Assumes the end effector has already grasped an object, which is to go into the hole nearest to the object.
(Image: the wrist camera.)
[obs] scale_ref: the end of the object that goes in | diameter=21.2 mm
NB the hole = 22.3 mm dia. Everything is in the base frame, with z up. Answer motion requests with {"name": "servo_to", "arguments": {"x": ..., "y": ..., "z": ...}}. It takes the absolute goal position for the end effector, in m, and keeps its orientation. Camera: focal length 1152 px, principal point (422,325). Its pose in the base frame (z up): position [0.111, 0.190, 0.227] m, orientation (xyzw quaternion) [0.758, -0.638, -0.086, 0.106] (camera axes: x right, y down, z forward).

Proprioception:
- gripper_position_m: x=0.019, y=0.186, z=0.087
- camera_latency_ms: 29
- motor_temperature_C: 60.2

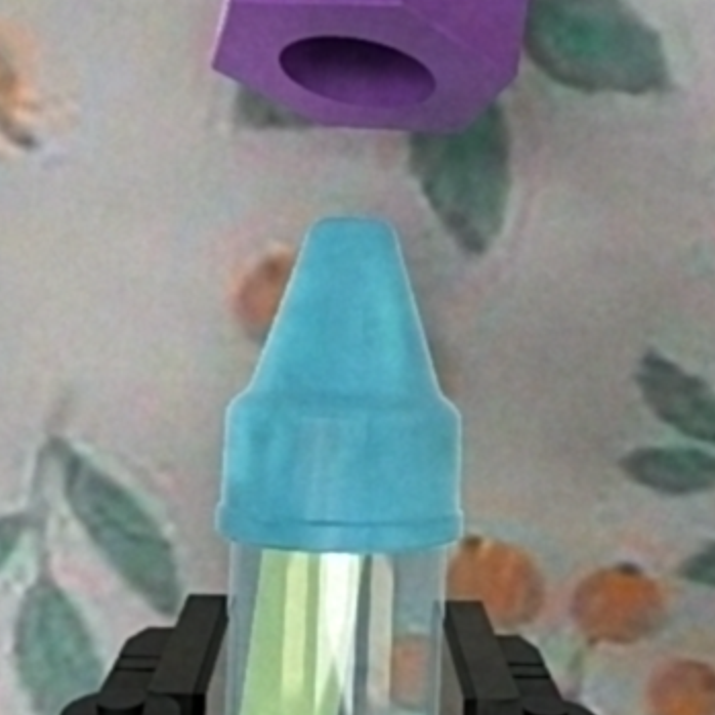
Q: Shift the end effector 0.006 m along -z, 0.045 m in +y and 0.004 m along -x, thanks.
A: {"name": "servo_to", "arguments": {"x": 0.015, "y": 0.231, "z": 0.081}}
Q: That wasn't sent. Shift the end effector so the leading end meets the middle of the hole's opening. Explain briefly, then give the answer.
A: Now at x=0.019, y=0.186, z=0.087
Move by x=0.019, y=0.003, z=-0.010
x: 0.019 + 0.019 = 0.038
y: 0.186 + 0.003 = 0.189
z: 0.087 - 0.010 = 0.077
Answer: {"name": "servo_to", "arguments": {"x": 0.038, "y": 0.189, "z": 0.077}}
